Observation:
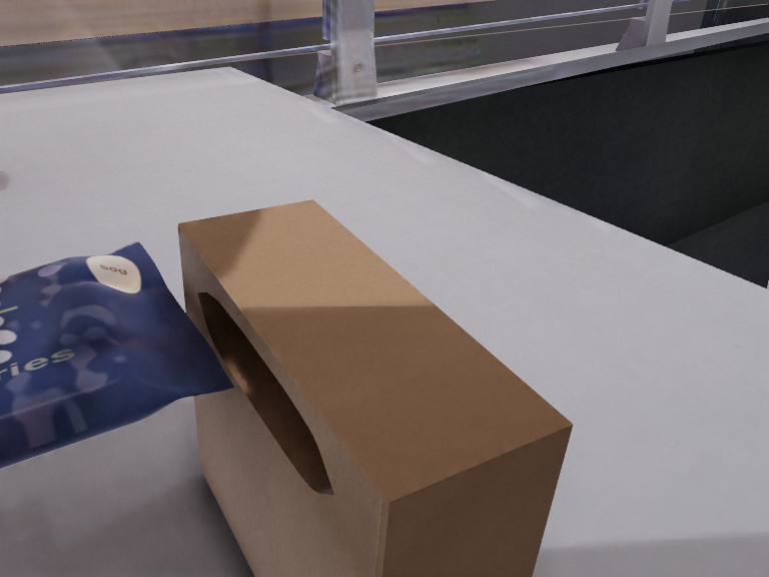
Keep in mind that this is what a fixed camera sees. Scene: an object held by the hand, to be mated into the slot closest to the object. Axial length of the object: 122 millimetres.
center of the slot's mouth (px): (254, 378)
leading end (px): (182, 303)
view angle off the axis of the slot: 74°
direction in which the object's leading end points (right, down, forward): [0.85, -0.28, 0.44]
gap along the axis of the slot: 3.7 mm
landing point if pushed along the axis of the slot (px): (198, 299)
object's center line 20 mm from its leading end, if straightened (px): (91, 324)
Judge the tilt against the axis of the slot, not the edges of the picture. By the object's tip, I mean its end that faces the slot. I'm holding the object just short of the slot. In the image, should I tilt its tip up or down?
Down
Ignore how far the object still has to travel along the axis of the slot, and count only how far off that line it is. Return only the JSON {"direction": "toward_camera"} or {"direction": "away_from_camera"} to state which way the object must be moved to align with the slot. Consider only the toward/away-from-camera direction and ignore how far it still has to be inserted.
{"direction": "toward_camera"}
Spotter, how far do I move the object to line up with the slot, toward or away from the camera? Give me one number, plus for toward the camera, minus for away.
+28.2 mm
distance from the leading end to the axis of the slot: 34.3 mm
